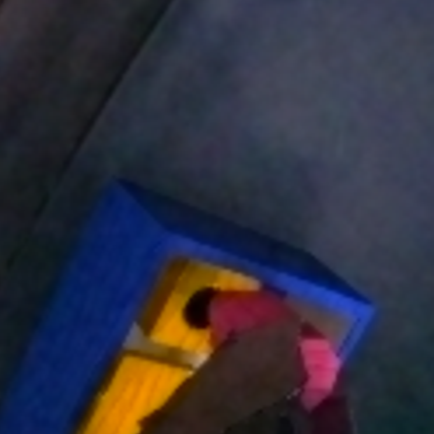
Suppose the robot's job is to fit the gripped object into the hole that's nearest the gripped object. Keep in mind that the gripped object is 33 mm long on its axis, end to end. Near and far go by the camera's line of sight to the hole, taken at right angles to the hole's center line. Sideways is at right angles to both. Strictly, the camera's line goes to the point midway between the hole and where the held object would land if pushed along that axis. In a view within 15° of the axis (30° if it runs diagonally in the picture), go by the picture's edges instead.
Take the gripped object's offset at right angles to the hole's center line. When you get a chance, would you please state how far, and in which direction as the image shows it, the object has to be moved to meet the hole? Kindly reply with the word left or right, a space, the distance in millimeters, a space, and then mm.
left 4 mm
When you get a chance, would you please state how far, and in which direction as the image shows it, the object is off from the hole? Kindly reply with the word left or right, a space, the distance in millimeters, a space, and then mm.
right 4 mm
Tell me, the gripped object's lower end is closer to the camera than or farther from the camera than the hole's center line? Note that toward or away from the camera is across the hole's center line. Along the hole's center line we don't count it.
Closer
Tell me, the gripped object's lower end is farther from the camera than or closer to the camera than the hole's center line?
Closer
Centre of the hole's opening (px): (206, 310)
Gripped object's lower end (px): (224, 305)
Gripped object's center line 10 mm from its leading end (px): (244, 325)
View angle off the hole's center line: 41°
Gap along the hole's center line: 9 mm
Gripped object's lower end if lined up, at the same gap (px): (224, 329)
